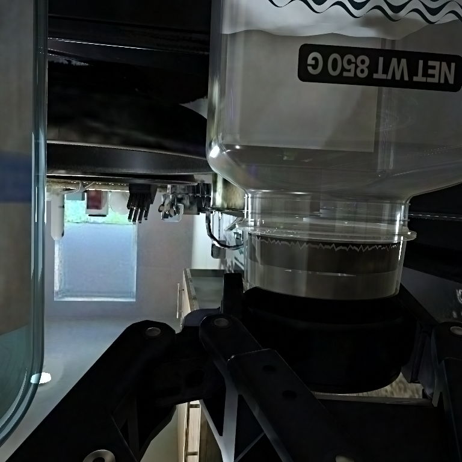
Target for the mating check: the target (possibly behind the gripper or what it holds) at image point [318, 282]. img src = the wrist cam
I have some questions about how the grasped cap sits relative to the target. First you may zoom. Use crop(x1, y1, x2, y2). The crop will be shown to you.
crop(190, 160, 450, 420)
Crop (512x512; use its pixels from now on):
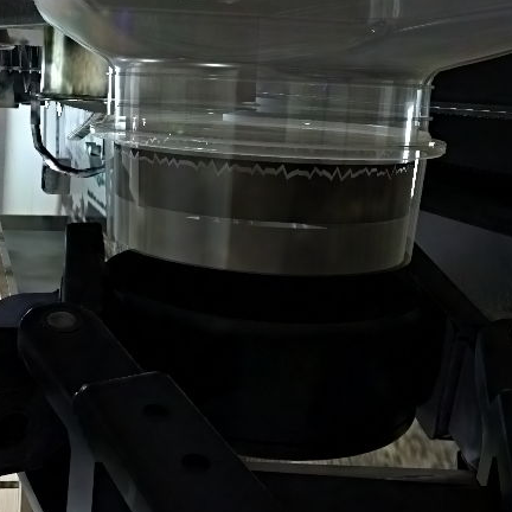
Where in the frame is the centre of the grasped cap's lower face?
(256, 275)
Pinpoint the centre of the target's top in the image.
(253, 240)
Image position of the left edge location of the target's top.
(108, 228)
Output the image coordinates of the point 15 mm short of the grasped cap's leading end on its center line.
(251, 358)
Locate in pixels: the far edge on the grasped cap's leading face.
(257, 242)
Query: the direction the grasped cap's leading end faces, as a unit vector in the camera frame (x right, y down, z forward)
[0.04, -0.99, -0.10]
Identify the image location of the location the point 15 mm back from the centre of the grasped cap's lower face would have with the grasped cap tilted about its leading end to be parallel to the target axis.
(251, 359)
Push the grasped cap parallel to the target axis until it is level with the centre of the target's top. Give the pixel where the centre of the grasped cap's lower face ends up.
(258, 233)
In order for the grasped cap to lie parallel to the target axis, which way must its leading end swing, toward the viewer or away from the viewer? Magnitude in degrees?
1.5 degrees away
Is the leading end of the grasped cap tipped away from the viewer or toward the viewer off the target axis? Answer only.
Toward
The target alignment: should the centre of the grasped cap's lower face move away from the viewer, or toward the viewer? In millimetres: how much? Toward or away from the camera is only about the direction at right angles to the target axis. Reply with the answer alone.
8 mm toward
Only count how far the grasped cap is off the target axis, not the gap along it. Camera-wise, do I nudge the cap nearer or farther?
nearer
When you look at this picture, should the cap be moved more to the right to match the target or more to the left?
left
